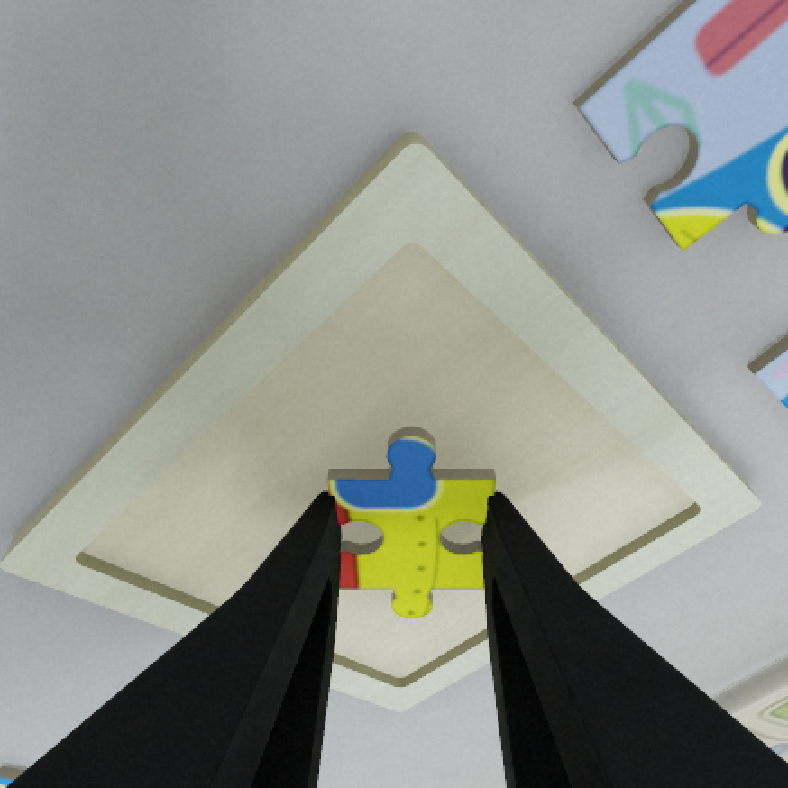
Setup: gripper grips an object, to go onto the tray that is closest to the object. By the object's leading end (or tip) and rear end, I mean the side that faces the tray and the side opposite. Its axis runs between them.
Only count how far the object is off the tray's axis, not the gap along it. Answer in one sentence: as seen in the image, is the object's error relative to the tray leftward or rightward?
Its error is rightward.

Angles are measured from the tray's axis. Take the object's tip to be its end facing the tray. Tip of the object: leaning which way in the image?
Right

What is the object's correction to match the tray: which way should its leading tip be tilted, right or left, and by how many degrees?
Left, 6 degrees

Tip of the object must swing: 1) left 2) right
1

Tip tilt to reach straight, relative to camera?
5° toward the camera.

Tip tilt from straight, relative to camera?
5° away from the camera.

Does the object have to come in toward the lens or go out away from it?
out

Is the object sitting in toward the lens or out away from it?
in

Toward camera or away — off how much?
4.8 mm toward the camera.
